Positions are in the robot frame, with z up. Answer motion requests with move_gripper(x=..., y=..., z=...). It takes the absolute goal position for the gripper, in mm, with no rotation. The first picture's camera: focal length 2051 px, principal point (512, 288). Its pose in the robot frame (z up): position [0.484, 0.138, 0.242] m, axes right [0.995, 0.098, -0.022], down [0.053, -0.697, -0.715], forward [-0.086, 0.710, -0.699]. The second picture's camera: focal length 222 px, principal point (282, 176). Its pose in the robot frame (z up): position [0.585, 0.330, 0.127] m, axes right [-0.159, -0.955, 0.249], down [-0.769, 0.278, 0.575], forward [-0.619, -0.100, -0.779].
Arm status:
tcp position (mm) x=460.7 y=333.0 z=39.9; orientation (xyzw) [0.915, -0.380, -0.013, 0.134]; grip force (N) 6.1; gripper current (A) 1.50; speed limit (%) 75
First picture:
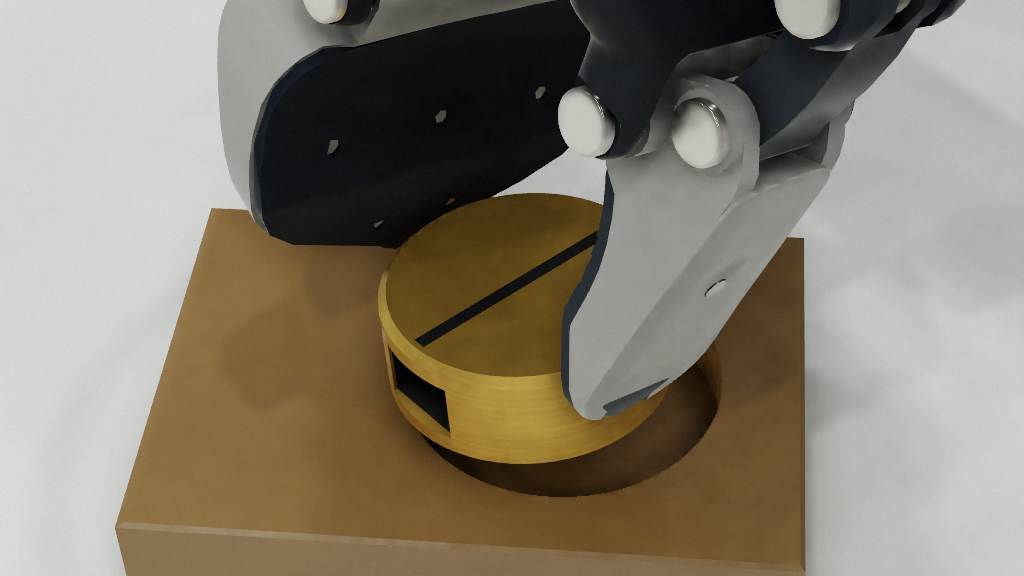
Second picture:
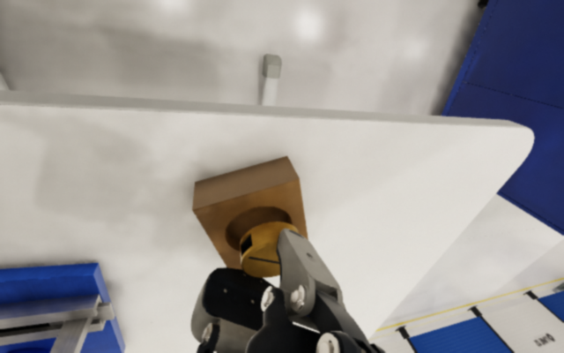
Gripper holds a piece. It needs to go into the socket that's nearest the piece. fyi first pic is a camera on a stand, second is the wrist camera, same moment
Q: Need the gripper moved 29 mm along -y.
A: move_gripper(x=460.7, y=304.0, z=39.9)
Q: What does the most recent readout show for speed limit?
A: 75%
